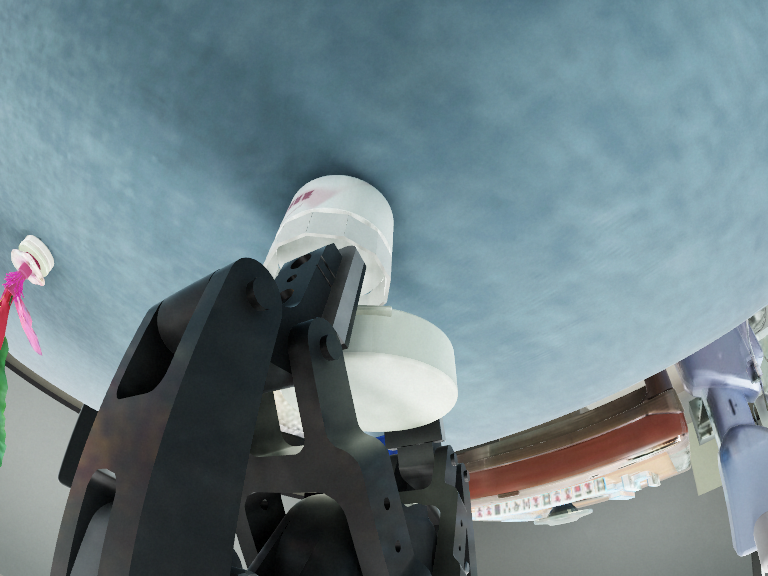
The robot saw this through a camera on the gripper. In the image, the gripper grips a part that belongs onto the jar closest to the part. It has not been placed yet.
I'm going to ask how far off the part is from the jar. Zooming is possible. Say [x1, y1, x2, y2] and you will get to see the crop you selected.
[180, 150, 540, 510]
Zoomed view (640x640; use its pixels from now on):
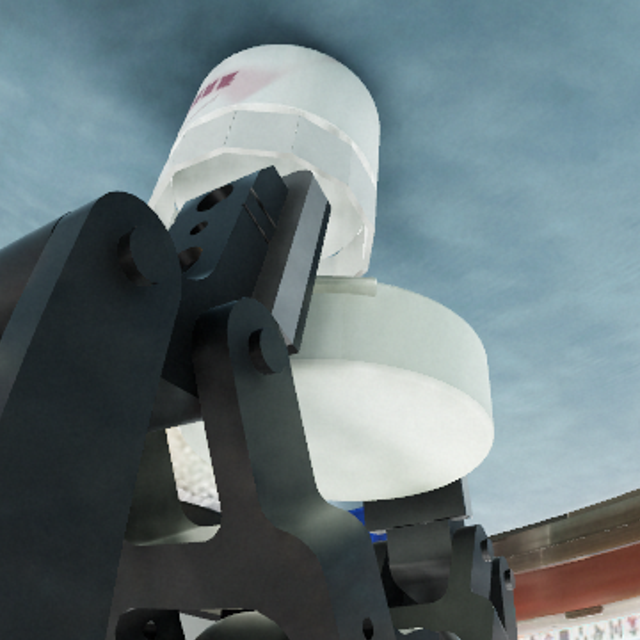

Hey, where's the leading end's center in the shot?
[339, 370]

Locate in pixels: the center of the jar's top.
[258, 238]

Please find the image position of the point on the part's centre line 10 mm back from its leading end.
[336, 418]

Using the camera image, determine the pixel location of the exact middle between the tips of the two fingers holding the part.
[344, 293]

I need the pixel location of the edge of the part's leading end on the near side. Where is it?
[366, 277]

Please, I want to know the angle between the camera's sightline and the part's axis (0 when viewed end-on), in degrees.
58 deg

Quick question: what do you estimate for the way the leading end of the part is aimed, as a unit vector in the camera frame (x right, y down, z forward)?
[0.03, -0.72, 0.69]

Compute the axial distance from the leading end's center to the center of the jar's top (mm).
34 mm

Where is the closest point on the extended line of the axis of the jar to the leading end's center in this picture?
[230, 368]

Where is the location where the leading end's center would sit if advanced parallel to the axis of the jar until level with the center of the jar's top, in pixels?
[350, 237]

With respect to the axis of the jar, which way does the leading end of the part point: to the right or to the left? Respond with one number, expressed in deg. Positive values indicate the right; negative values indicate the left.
-1

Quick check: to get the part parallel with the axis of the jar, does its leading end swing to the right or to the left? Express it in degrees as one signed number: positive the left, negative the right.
-1

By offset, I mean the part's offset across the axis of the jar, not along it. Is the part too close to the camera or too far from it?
Too close
